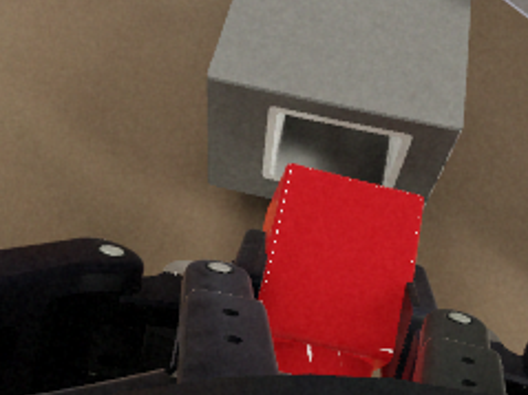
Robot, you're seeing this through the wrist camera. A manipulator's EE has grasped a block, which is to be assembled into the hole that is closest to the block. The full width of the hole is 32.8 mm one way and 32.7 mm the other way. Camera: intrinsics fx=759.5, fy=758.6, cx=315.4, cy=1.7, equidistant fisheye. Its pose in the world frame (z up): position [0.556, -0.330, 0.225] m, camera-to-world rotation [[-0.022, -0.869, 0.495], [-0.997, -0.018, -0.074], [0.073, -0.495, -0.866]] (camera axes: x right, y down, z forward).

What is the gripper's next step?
Tilt the block's tail end 5.3° toward the viewer, pivoting on its leading end. Turn it 6.5° anticlockwise, as seen from its tail end. Shift the block 4 mm to the left and 16 mm away from the viewer. Then slide it straight in.

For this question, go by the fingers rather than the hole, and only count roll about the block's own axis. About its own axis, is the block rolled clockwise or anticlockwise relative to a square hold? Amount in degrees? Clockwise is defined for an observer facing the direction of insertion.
5.2° clockwise

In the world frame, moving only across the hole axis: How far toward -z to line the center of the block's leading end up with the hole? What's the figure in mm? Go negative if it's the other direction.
16

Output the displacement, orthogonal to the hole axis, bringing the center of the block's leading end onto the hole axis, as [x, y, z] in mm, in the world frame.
[-2.7, 4.4, -15.8]

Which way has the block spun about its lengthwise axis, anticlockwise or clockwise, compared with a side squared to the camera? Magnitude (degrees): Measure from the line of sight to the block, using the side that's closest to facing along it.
9.3° clockwise

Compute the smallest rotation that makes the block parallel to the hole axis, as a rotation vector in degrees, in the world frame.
[1, 5, 0]
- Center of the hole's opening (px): [332, 158]
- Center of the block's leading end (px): [341, 204]
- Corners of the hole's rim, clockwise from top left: [277, 112], [403, 138], [380, 197], [269, 175]
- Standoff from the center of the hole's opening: 22 mm
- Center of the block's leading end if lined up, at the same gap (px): [318, 229]
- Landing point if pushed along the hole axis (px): [355, 129]
